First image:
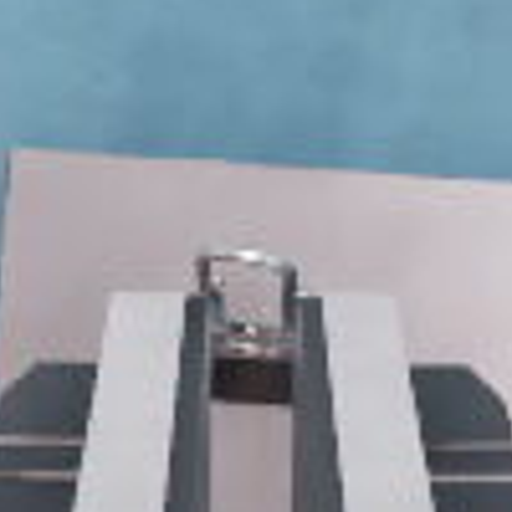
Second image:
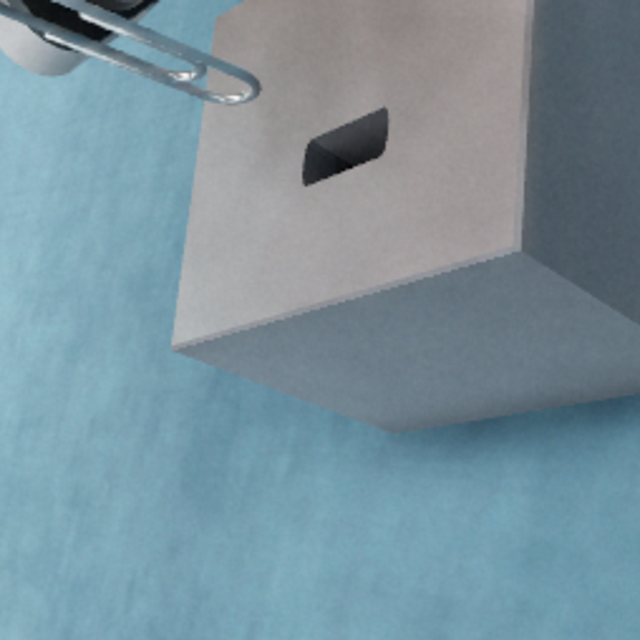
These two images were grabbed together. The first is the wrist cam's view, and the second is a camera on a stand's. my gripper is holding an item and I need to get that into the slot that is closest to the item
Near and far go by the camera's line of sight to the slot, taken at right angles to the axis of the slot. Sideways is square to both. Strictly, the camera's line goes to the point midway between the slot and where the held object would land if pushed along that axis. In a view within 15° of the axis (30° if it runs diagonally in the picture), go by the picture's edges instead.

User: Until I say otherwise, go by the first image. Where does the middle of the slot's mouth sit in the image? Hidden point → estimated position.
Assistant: (259, 370)
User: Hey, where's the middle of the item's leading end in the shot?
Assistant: (251, 349)
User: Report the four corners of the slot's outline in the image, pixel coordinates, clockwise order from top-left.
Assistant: (188, 330), (337, 342), (331, 410), (182, 399)
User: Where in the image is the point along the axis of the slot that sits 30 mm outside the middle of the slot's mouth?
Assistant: (221, 322)
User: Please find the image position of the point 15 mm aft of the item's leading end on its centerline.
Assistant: (251, 303)
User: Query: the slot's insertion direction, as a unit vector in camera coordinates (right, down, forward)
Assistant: [0.07, 0.07, 1.00]
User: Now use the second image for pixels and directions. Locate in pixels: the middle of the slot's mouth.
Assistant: (344, 147)
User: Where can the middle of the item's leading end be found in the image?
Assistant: (253, 97)
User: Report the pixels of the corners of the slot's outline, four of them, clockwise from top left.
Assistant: (305, 141), (390, 104), (386, 154), (300, 188)
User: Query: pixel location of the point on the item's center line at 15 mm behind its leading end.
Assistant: (121, 42)
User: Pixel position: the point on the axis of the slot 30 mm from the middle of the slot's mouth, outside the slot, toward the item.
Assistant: (112, 4)
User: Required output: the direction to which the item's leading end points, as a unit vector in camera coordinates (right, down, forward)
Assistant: [0.75, 0.13, 0.64]
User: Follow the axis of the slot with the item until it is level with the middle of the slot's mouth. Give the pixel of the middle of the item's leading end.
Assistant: (340, 151)
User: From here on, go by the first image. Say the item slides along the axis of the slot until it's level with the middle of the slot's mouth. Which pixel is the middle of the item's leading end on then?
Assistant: (265, 367)
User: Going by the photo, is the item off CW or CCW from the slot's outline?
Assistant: It's off 6° CW.
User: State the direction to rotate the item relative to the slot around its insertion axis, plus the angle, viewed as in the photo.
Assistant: counterclockwise, 6°
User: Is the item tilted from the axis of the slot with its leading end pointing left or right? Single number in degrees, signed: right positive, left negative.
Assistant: -5
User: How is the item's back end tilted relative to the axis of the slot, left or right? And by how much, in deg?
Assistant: 5° right
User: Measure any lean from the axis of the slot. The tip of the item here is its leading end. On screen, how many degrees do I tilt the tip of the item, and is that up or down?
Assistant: 5°, up
